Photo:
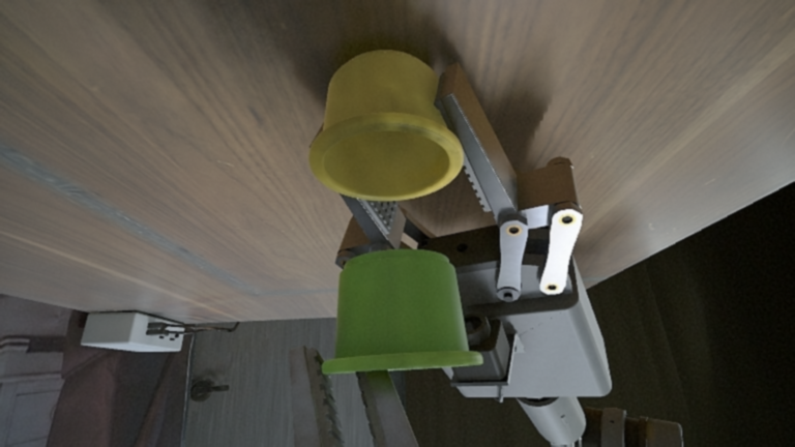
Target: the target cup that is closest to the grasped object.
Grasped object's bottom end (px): (396, 264)
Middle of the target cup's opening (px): (386, 168)
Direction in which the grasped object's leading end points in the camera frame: [-0.06, -0.93, 0.36]
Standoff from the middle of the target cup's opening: 33.2 mm
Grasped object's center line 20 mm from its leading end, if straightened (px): (399, 323)
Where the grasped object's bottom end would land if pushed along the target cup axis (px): (393, 180)

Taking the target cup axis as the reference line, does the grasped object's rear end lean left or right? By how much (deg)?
1 degree right

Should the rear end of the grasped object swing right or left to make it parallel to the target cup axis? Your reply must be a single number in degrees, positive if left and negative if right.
1

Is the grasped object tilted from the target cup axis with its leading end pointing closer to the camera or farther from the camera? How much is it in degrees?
1 degree closer

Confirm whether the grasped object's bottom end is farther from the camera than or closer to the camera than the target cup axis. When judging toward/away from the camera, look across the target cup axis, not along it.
Farther

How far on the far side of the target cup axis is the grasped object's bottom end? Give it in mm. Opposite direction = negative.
8.6
